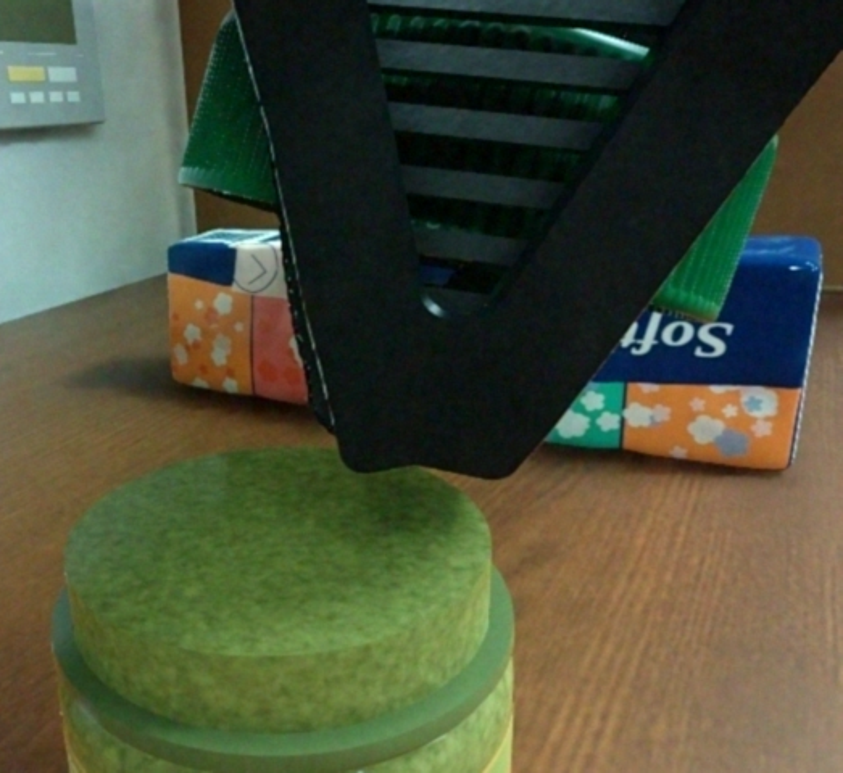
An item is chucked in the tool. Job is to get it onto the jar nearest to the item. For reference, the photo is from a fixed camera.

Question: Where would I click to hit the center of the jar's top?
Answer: [272, 523]
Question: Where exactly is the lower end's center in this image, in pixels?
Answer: [427, 251]
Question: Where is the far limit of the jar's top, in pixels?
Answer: [285, 442]
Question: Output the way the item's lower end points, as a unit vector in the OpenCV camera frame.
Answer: [-0.25, 0.95, 0.20]
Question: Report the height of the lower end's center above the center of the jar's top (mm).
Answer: 37 mm
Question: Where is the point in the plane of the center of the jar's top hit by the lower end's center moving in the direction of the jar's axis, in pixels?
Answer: [425, 509]
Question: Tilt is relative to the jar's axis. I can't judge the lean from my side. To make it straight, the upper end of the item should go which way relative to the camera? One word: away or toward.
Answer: toward
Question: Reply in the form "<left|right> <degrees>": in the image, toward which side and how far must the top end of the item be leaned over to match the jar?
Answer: left 18
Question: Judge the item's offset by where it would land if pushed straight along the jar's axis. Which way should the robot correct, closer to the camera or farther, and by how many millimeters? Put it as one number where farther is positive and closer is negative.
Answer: -4 mm
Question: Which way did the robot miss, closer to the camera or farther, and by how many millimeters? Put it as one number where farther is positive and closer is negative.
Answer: +4 mm
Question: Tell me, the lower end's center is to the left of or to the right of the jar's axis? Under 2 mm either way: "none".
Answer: Right
